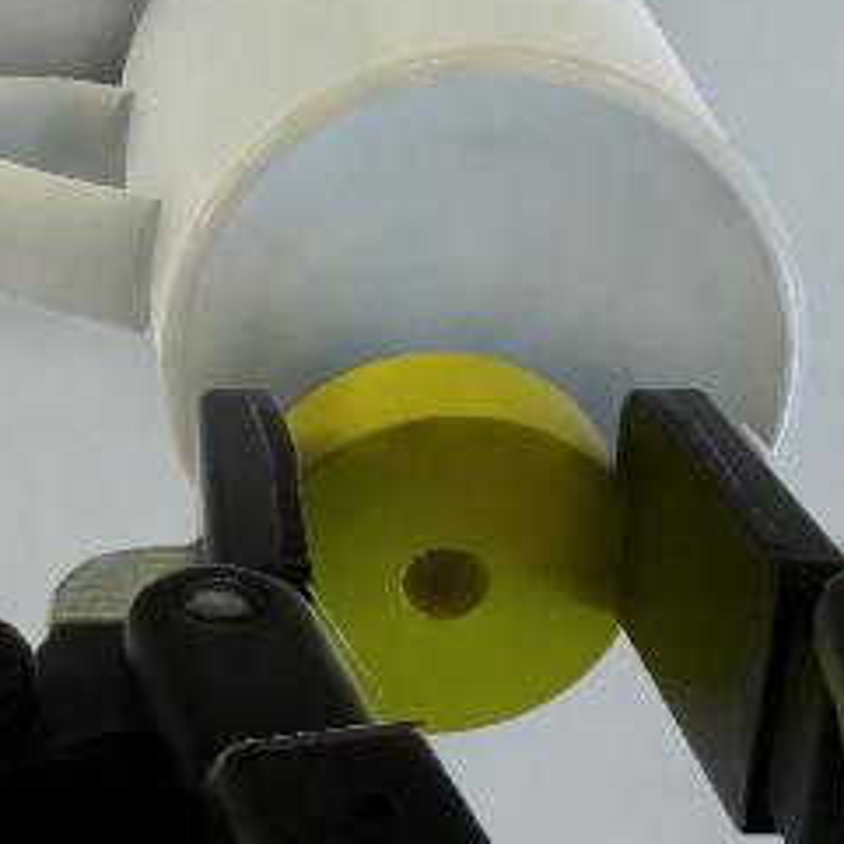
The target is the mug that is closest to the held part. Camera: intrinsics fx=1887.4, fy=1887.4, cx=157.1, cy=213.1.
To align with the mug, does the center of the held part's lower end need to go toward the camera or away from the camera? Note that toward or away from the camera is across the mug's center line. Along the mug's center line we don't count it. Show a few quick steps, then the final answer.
Leading end at [425, 513], mug at [482, 365]
Gap along the axis ≈ 10.0 mm
Pushed straight on, it lands at [414, 471]
Its miss has a component of 82.3 px away from the camera
Scale that way ≈ 9.29 px/mm
Offset = 82.3 / 9.29 = 8.9 mm
Answer: toward
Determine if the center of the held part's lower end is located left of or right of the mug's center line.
left
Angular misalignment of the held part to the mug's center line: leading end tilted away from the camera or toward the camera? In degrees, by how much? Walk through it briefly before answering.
Leading end at [425, 513]
10 mm back along its center line: [442, 577]
If it were straight, that would be at [437, 559]
The difference has a component of 19.7 px away from the camera
At about 10.02 px/mm, that's 19.7 / 10.02 = 2.0 mm
Its tail end leans asin(2.0 / 10) = 12° that way, so its leading end points toward the camera
Answer: toward, 12 degrees
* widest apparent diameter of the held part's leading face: 379 px
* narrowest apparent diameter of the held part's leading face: 306 px
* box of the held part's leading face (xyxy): [237, 350, 612, 661]
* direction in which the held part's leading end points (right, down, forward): [-0.03, -0.45, 0.89]
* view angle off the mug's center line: 22 degrees
